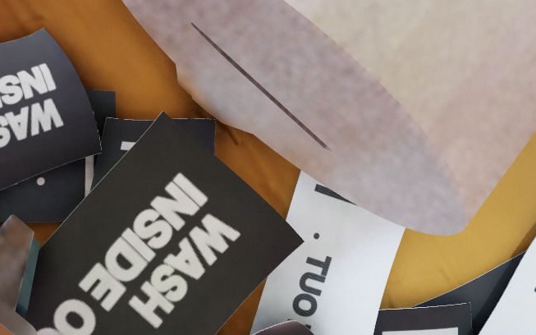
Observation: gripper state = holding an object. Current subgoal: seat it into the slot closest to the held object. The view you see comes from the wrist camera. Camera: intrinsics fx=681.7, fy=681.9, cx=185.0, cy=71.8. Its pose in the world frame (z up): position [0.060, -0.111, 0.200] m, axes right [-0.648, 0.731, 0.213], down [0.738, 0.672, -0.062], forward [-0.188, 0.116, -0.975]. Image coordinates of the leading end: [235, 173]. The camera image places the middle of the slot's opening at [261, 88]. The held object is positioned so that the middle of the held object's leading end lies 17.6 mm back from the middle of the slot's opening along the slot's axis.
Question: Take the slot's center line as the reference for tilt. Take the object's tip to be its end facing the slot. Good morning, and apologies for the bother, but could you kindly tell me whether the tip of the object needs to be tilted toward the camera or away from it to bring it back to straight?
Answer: Away

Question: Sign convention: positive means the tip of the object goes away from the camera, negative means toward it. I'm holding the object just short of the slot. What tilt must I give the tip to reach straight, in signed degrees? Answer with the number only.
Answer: 4

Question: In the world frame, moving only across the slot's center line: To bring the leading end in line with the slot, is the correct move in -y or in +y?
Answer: -y

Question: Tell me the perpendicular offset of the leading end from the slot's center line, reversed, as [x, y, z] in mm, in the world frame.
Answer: [0.0, -6.8, -2.8]

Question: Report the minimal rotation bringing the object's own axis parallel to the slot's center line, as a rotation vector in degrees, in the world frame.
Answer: [0, -4, 0]

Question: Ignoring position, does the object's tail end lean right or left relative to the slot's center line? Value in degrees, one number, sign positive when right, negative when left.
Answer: -1

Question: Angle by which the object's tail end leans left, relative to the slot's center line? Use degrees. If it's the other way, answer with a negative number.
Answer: +1

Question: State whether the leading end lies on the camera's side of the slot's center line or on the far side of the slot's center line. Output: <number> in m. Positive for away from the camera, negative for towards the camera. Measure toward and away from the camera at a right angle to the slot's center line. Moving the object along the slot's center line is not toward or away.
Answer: -0.0010

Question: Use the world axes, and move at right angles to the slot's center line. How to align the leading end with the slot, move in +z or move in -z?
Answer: -z

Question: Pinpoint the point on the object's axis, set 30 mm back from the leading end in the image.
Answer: [138, 286]

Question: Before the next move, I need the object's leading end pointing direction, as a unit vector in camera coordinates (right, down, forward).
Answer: [0.66, -0.74, 0.12]

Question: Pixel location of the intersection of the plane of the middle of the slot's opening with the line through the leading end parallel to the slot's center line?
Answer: [288, 109]

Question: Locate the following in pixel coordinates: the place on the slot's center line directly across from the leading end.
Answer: [208, 150]

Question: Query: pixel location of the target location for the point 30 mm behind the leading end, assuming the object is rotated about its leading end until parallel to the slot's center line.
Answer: [140, 289]
